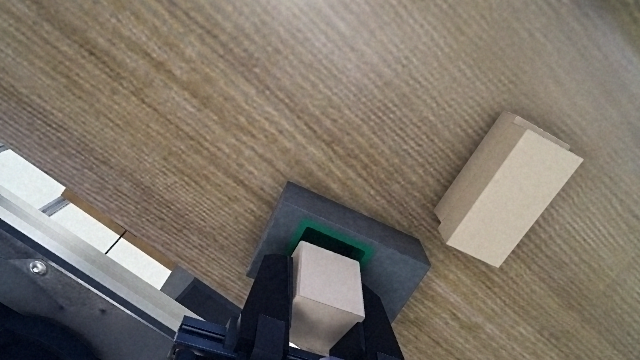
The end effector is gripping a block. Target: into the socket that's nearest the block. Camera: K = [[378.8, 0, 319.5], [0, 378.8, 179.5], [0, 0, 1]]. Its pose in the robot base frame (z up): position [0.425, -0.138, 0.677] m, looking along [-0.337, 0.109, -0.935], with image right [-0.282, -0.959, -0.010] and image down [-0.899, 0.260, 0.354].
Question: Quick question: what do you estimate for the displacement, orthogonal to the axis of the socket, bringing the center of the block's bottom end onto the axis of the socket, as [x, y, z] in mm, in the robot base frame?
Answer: [-0.7, -2.6, 0.0]
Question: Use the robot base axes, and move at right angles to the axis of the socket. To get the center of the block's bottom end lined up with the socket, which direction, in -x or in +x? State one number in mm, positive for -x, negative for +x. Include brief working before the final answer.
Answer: Move right ≈ 2.7 mm, along [-0.30, -0.95, 0.00]
Move away from the camera ≈ -0.1 mm, along [-0.95, 0.30, 0.00]
x: 2.7 × -0.3 + -0.1 × -0.95 = -0.7 mm
Final answer: 0.7
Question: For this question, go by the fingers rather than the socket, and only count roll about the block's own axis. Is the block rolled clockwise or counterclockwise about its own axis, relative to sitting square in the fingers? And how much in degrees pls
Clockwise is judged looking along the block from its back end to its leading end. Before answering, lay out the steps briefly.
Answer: Across its leading end, its midline runs from [287, 260] to [345, 281]
Square in the fingers, that would run from [287, 260] to [345, 280]
So it's rolled about 1° clockwise
Final answer: 1° clockwise
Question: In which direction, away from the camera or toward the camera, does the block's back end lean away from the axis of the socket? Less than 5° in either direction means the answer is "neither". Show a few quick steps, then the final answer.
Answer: Leading end at [316, 271]
20 mm back along its center line: [316, 306]
If it were straight, that would be at [316, 298]
The difference has a component of 8.7 px away from the camera
At about 1.96 px/mm, that's 8.7 / 1.96 = 4.4 mm
Its back end leans asin(4.4 / 20) = 13° that way, so its leading end points toward the camera
Final answer: Away
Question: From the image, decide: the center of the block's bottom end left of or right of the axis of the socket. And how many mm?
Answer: 2.7 mm left
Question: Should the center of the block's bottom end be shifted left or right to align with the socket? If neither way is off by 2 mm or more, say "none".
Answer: Right
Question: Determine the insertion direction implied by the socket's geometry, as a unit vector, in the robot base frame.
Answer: [0.00, 0.00, -1.00]
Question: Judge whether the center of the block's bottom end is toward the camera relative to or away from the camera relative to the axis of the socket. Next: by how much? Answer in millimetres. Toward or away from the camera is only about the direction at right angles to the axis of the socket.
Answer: 0.1 mm away
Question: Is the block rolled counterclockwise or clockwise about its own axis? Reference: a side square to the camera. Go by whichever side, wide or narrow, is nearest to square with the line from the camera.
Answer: Clockwise
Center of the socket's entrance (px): [322, 263]
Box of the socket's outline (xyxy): [279, 225, 366, 299]
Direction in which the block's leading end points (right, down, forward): [0.01, -0.55, 0.83]
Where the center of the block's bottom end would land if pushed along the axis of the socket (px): [317, 263]
